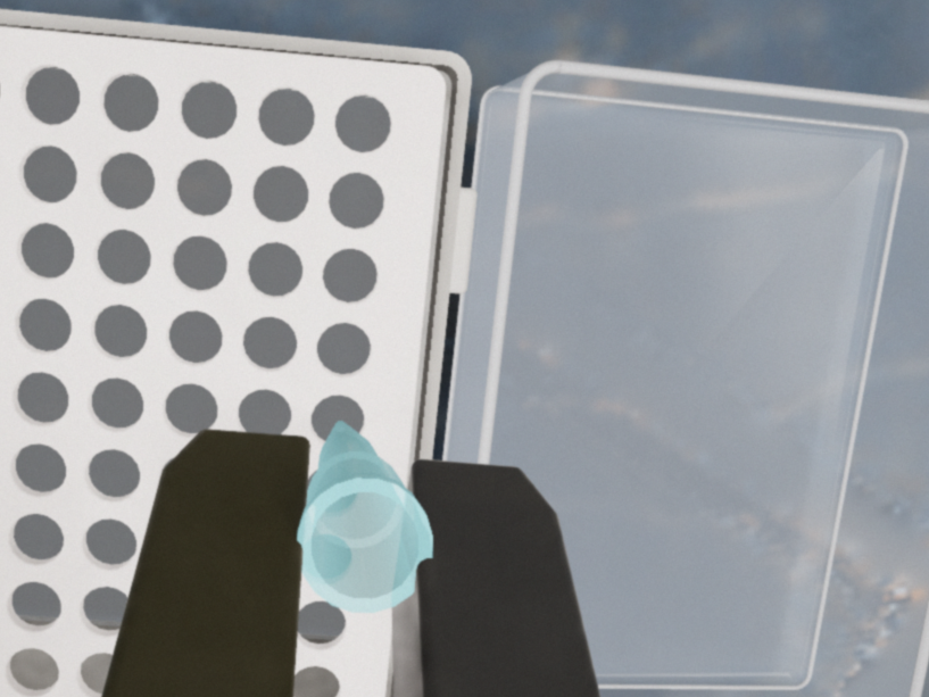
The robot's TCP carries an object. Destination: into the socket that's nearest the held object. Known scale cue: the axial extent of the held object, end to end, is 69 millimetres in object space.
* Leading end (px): [340, 426]
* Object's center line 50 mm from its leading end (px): [354, 490]
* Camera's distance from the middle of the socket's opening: 13.8 cm
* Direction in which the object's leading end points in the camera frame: [-0.03, -0.04, 1.00]
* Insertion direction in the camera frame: [-0.03, -0.17, 0.98]
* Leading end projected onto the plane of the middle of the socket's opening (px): [340, 421]

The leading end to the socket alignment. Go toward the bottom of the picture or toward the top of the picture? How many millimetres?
0 mm

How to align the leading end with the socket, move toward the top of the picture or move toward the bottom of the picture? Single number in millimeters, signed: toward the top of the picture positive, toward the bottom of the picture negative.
0

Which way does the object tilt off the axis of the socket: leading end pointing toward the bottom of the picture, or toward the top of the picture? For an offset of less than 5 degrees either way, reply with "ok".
Down

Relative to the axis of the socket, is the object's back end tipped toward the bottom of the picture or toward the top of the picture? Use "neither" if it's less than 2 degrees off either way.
Up
